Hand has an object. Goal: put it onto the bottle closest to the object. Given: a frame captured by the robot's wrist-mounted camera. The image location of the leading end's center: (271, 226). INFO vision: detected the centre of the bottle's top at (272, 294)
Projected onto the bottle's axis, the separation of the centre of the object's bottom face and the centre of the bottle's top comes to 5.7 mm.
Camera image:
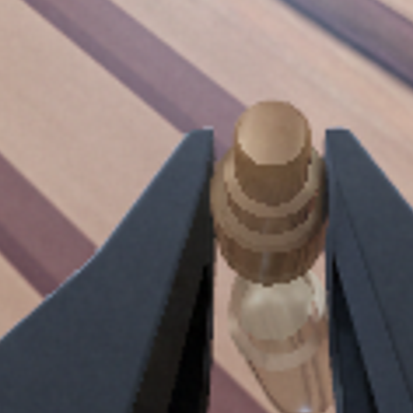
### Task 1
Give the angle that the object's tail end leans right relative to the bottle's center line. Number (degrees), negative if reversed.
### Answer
+5
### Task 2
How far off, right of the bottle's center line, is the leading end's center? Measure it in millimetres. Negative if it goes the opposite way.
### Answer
0
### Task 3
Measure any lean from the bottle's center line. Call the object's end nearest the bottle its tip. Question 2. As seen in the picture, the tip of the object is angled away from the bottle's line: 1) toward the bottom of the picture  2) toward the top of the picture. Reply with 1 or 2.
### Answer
1
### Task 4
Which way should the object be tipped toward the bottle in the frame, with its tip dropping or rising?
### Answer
rising
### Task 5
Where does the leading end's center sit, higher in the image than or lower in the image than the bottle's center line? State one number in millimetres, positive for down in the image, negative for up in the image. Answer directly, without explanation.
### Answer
-7
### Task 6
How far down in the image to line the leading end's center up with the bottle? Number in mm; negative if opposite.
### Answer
+7
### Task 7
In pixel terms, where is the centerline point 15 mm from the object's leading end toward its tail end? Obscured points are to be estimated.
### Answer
(271, 183)
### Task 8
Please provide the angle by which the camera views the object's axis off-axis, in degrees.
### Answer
17°
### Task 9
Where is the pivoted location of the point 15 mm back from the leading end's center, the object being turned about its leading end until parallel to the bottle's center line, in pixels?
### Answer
(259, 187)
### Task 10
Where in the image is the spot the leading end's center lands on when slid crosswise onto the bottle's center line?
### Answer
(268, 283)
